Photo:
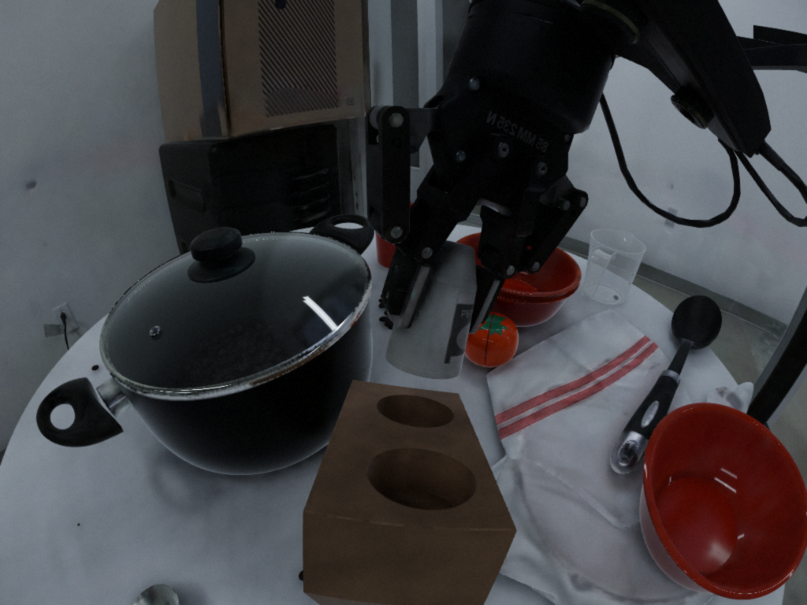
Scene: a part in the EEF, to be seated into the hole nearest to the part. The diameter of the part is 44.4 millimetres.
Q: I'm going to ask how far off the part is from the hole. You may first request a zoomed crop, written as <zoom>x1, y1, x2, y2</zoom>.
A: <zoom>270, 210, 540, 480</zoom>
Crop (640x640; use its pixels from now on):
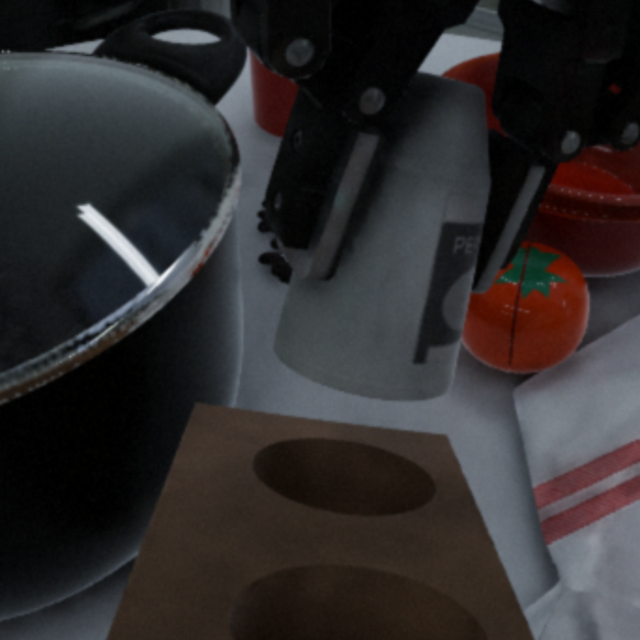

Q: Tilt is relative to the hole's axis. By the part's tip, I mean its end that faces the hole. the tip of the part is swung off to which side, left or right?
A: left

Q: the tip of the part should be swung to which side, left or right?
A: right

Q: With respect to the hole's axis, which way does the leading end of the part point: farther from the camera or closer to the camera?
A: farther
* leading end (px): (362, 363)
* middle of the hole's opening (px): (344, 473)
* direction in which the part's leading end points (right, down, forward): [-0.20, 0.96, 0.17]
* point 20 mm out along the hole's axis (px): (356, 400)
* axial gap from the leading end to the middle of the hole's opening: 29 mm
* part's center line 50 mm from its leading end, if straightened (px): (394, 159)
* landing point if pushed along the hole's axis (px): (344, 473)
